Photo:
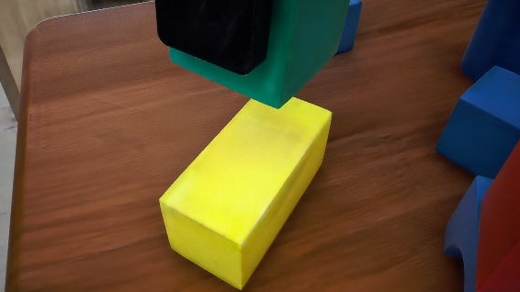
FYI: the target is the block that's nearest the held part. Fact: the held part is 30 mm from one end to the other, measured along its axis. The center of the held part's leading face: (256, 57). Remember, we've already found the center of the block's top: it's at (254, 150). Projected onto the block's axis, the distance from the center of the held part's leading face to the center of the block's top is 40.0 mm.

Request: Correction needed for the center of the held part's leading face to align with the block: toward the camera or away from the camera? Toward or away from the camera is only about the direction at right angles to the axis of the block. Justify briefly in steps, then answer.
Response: Leading end at (256, 57), block at (254, 150)
Gap along the axis ≈ 40.0 mm
Pushed straight on, it lands at (255, 166)
Its miss has a component of 16.2 px toward the camera
Scale that way ≈ 2.45 px/mm
Offset = 16.2 / 2.45 = 6.6 mm
So: Away
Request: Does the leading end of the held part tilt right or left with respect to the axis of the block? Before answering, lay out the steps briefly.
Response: Leading end at (256, 57)
10 mm back along its center line: (260, 18)
If it were straight, that would be at (257, 19)
The difference has a component of 3.5 px right
At about 4.57 px/mm, that's 3.5 / 4.57 = 0.8 mm
Its upper end leans asin(0.8 / 10) = 5° that way, so its leading end points left
So: Left
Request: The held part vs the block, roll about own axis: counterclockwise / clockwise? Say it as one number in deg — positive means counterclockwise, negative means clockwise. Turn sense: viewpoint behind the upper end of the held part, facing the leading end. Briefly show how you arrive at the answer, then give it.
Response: Across its leading end, its midline runs from (208, 37) to (311, 79)
Matched to the block, that would run from (206, 38) to (312, 78)
So it's rolled about 2° clockwise
So: -2
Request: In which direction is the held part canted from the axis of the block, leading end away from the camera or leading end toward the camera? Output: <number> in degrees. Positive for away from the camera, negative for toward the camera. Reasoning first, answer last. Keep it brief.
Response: Leading end at (256, 57)
10 mm back along its center line: (260, 18)
If it were straight, that would be at (257, 19)
The difference has a component of 1.5 px away from the camera
At about 2.36 px/mm, that's 1.5 / 2.36 = 0.6 mm
Its upper end leans asin(0.6 / 10) = 3° that way, so its leading end points toward the camera
So: -3
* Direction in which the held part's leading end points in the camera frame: [-0.07, 0.75, 0.65]
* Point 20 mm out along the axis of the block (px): (254, 102)
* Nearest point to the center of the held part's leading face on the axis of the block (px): (254, 41)
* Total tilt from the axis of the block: 6°
